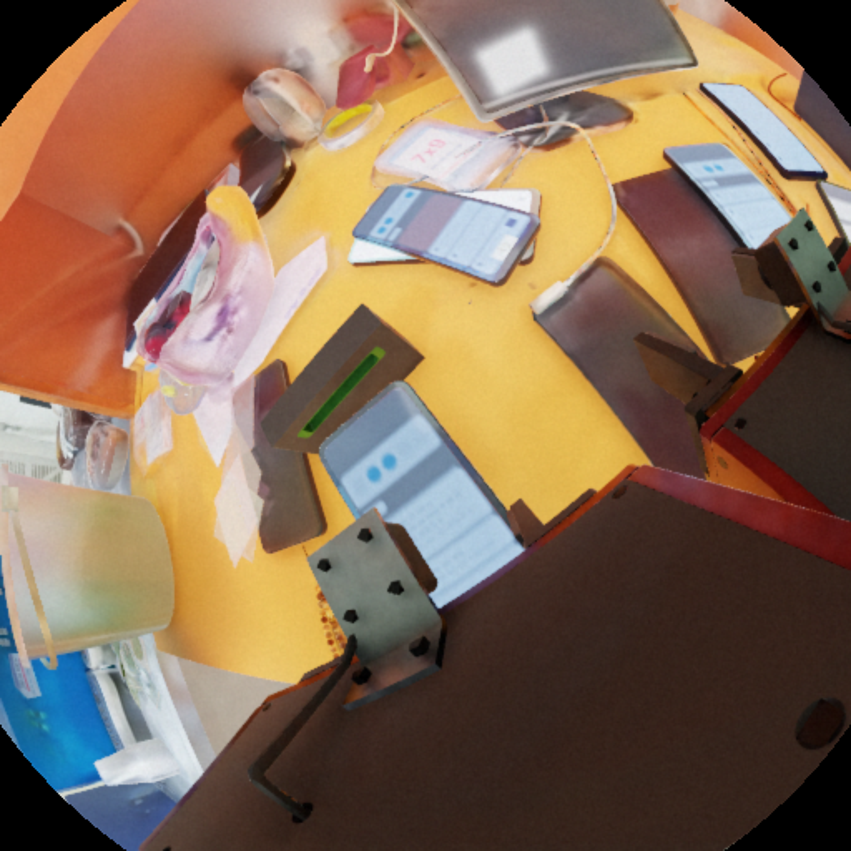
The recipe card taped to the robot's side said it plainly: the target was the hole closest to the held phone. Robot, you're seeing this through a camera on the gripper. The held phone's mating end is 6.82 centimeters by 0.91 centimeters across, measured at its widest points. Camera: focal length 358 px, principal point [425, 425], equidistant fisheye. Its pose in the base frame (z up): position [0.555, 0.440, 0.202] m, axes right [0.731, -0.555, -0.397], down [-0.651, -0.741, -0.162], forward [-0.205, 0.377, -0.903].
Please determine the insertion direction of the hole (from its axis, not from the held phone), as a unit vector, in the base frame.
[-0.05, 1.00, 0.00]

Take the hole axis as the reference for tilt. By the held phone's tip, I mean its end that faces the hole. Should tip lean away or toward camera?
away

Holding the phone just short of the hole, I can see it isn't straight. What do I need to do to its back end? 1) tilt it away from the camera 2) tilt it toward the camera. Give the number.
2

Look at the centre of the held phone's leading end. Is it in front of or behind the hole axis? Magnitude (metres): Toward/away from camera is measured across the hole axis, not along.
0.0163 m in front

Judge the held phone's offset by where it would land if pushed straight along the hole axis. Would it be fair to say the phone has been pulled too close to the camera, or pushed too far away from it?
pulled

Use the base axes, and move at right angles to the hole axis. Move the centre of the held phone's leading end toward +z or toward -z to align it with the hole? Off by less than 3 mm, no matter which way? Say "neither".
-z

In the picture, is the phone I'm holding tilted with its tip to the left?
No

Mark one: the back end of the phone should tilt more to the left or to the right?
right

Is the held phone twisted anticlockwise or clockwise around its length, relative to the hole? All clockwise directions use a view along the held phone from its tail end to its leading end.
clockwise
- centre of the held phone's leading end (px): [358, 414]
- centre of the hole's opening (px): [339, 394]
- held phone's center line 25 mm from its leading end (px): [380, 447]
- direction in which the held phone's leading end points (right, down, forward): [-0.56, -0.75, 0.35]
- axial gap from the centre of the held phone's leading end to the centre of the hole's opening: 0.0303 m
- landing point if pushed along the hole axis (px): [334, 380]
